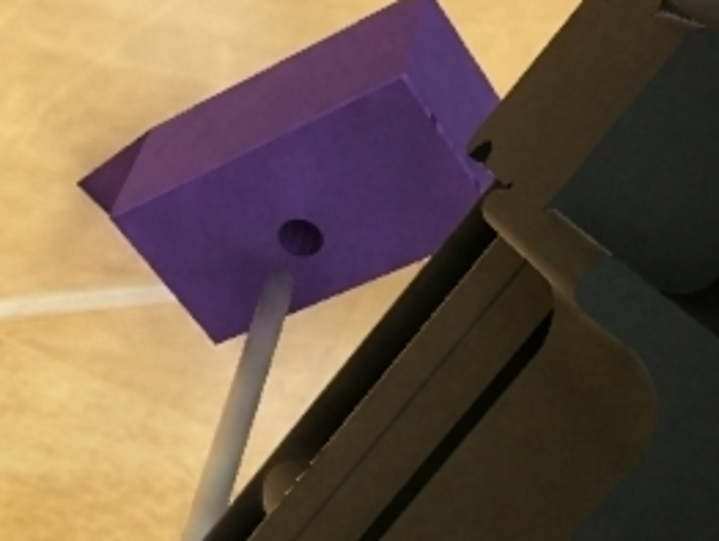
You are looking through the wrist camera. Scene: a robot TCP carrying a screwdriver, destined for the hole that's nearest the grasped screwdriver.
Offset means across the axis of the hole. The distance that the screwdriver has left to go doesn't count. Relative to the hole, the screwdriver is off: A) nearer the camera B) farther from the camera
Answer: B

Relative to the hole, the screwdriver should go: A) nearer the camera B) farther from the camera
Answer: A

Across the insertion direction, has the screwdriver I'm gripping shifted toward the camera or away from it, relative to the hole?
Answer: It has shifted away from the camera.

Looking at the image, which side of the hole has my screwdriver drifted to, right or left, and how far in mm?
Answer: Left, 0.9 mm
